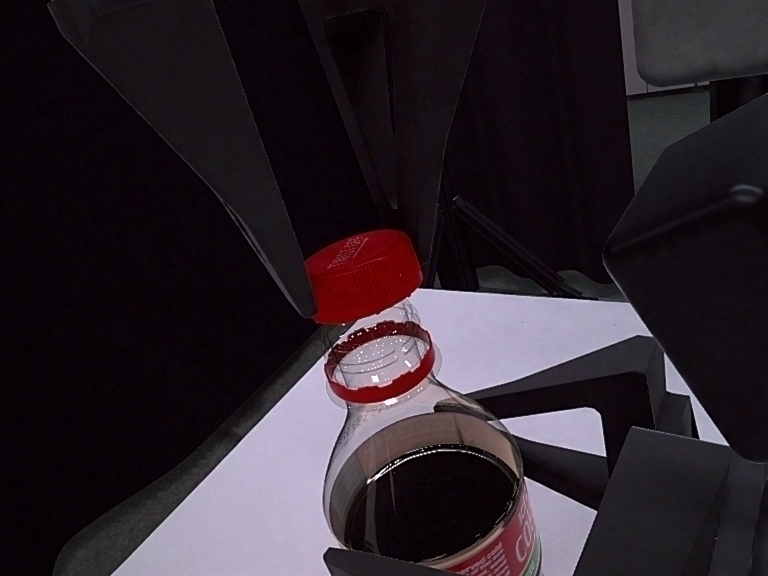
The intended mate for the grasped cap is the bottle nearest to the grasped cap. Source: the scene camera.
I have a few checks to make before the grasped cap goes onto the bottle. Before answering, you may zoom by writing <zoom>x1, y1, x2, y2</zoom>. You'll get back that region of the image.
<zoom>230, 200, 450, 420</zoom>
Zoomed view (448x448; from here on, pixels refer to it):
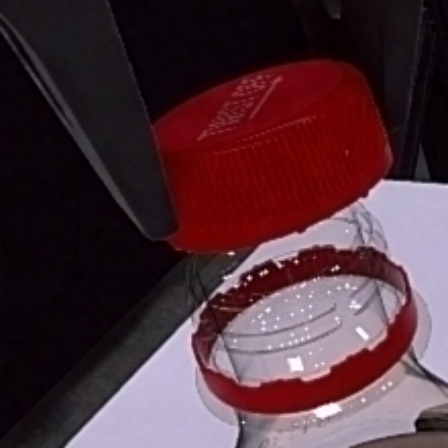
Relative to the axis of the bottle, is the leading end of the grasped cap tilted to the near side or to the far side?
Near side
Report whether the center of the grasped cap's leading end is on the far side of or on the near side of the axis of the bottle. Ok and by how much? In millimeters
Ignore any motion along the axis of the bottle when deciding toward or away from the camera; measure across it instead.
Near side, 2 mm
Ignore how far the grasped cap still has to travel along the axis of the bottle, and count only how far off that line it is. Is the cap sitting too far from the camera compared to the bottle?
No
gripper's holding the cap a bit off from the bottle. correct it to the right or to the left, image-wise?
to the left
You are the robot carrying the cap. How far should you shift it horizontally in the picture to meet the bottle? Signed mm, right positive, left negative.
-2 mm
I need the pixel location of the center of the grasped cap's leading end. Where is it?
x=278, y=195
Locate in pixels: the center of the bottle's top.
x=274, y=241
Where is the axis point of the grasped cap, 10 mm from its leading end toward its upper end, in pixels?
x=251, y=122
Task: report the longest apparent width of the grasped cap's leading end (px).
241 px
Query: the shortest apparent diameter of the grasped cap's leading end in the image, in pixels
83 px
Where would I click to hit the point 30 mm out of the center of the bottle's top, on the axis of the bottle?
x=199, y=29
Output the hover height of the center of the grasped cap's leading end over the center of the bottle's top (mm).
7 mm
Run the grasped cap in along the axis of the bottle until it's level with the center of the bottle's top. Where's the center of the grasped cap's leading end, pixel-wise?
x=294, y=241
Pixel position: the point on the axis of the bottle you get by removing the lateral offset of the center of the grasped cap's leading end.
x=258, y=195
